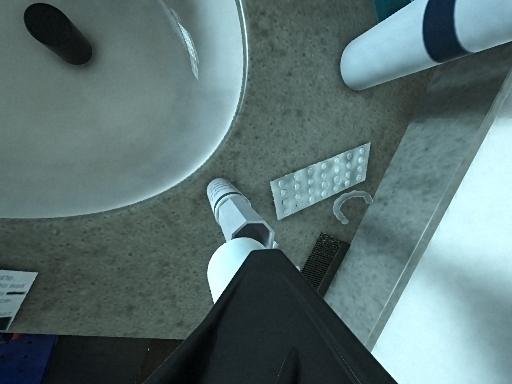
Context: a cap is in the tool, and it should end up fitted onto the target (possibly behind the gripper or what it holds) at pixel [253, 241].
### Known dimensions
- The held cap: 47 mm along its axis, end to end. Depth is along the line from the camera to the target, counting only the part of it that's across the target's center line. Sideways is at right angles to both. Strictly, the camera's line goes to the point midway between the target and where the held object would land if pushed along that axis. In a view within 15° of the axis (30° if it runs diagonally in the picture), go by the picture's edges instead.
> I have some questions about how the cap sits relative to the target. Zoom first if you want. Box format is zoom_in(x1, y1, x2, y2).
zoom_in(170, 170, 320, 320)
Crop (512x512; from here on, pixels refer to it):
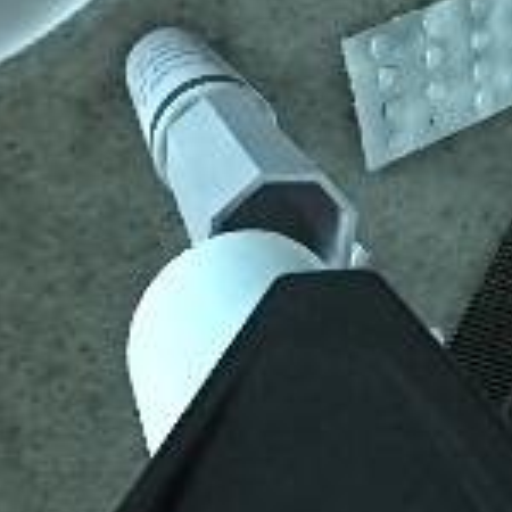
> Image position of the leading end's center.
(232, 322)
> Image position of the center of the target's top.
(284, 244)
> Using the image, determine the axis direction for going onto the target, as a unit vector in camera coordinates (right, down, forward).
[-0.32, -0.23, 0.92]
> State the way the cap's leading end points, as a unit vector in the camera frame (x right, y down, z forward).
[-0.39, -0.20, 0.90]
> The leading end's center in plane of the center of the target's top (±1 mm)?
No
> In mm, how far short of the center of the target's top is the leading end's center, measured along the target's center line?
4.4 mm
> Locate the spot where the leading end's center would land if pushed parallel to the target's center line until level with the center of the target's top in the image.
(225, 305)
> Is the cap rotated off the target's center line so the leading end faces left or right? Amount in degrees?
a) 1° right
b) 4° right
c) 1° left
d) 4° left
d
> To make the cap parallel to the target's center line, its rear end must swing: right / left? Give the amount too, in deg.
Left, 4°
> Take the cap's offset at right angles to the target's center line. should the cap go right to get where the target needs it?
yes
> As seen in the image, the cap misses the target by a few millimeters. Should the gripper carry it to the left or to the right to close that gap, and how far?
To the right, 11.7 mm
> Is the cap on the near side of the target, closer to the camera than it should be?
No
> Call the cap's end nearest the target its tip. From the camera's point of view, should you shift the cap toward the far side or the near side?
The near side
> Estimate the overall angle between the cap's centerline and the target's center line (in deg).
4°
